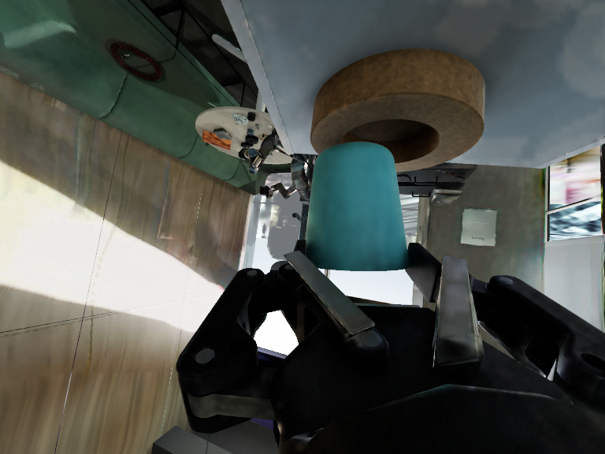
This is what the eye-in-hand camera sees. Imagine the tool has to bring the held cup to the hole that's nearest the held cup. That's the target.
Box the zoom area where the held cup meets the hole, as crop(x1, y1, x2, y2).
crop(230, 80, 470, 320)
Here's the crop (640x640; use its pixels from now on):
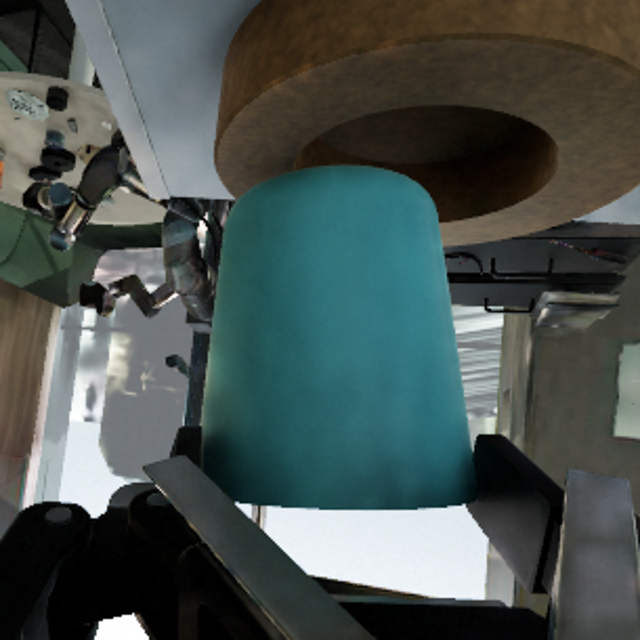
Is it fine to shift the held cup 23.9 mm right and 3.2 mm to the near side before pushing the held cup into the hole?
Not yet. Swing the held cup's back end 5° left and 5° to the near side, pivoting on its leading end. Then make that move, and push it straight in.
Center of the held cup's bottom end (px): (326, 194)
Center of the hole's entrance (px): (417, 176)
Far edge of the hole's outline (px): (405, 224)
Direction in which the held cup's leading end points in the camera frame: [0.00, -1.00, 0.05]
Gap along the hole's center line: 4.0 mm
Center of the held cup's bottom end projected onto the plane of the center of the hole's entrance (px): (328, 181)
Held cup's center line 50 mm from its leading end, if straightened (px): (310, 366)
